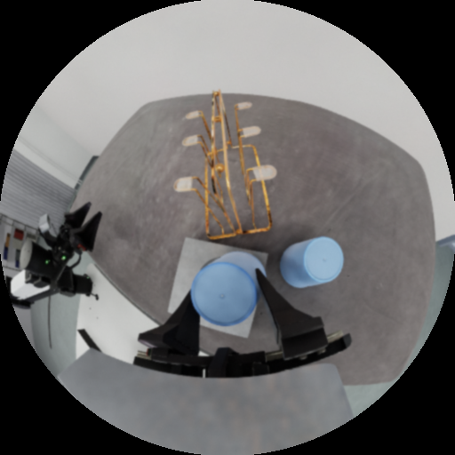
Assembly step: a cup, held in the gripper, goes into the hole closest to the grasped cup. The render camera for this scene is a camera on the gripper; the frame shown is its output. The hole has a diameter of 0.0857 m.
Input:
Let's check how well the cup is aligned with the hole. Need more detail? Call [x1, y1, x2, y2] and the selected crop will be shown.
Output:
[140, 200, 310, 370]
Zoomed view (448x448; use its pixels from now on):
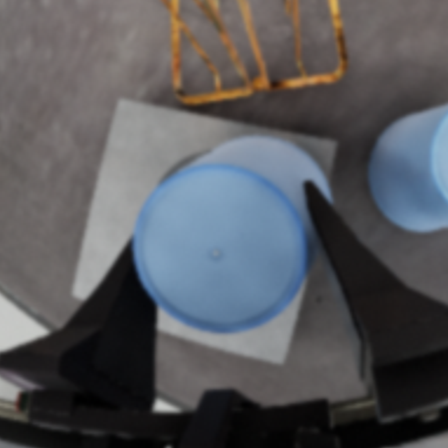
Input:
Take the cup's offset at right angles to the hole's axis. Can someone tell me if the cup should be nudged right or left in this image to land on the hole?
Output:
It should be nudged left.
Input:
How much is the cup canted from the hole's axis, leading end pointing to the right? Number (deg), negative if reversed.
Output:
0
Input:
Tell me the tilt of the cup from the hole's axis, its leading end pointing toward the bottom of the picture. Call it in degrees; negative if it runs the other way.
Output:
-5
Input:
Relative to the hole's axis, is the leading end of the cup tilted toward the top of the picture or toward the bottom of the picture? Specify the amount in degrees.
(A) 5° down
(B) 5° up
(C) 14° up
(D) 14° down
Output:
B
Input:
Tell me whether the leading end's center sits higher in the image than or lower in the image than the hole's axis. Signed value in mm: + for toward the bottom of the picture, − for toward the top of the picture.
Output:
-7.1
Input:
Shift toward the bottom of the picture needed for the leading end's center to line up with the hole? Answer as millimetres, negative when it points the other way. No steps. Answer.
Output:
7.1
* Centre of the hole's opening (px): (216, 221)
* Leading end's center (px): (256, 209)
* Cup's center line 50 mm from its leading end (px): (243, 224)
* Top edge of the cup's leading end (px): (255, 135)
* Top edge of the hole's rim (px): (217, 149)
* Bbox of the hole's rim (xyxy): [148, 149, 290, 291]
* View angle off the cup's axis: 10°
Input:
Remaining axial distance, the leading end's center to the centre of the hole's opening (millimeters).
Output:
Unclear when looking along the axis: roughly 1 to 27 mm. A look from the side would help.
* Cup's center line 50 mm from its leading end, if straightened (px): (242, 213)
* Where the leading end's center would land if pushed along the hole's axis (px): (258, 209)
